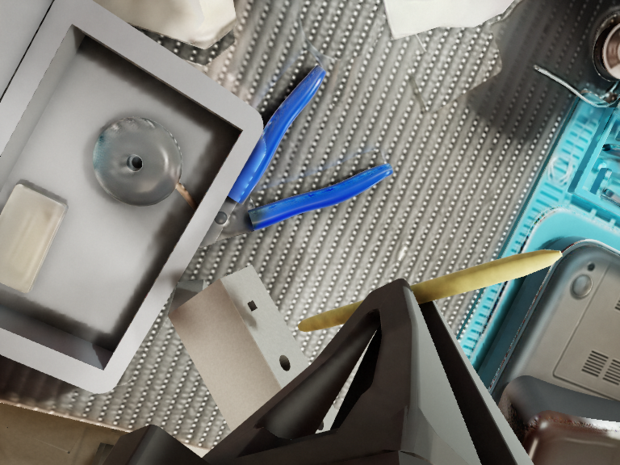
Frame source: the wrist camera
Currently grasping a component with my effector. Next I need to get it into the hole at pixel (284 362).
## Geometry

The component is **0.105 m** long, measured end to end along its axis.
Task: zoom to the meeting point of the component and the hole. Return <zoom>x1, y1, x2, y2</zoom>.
<zoom>170, 270, 360, 460</zoom>
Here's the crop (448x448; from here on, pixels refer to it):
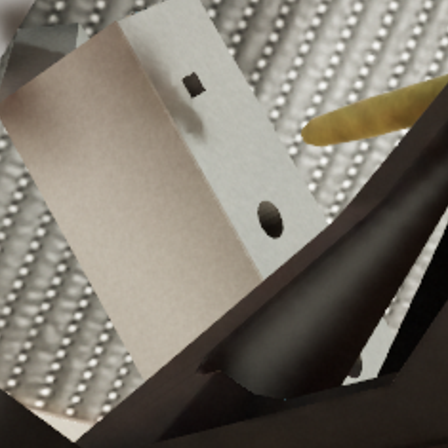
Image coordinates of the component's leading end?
[307, 135]
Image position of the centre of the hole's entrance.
[270, 219]
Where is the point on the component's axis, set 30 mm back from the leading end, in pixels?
[423, 102]
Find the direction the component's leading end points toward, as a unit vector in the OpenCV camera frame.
[-0.62, 0.33, 0.72]
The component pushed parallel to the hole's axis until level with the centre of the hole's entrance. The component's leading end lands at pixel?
[218, 181]
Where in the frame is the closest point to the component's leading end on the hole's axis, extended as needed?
[360, 177]
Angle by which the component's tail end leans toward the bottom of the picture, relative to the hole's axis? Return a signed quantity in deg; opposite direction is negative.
8
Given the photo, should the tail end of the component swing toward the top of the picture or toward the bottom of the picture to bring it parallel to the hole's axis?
Up
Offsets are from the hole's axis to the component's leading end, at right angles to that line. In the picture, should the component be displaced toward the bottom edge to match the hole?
Yes
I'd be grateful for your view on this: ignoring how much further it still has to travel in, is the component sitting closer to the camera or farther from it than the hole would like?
closer
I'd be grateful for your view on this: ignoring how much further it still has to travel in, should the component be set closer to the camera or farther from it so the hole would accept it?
farther
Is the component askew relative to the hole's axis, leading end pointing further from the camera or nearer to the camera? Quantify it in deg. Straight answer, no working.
Further, 12°
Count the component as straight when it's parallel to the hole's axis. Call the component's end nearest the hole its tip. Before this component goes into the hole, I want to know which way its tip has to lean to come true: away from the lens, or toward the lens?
Toward the lens
